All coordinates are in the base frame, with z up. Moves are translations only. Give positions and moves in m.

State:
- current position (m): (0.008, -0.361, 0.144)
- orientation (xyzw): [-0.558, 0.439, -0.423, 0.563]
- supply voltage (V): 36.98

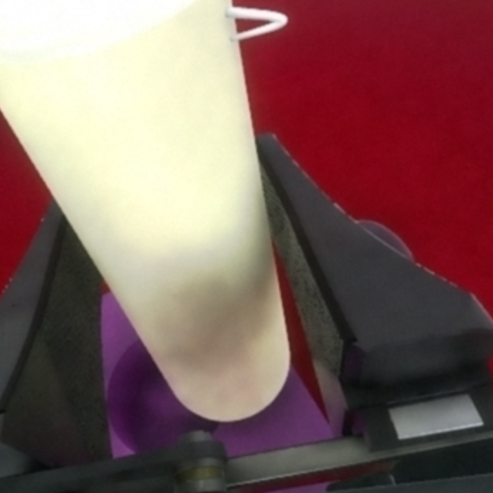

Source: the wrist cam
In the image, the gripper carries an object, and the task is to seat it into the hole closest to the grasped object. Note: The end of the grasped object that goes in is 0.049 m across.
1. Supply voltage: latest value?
36.98 V
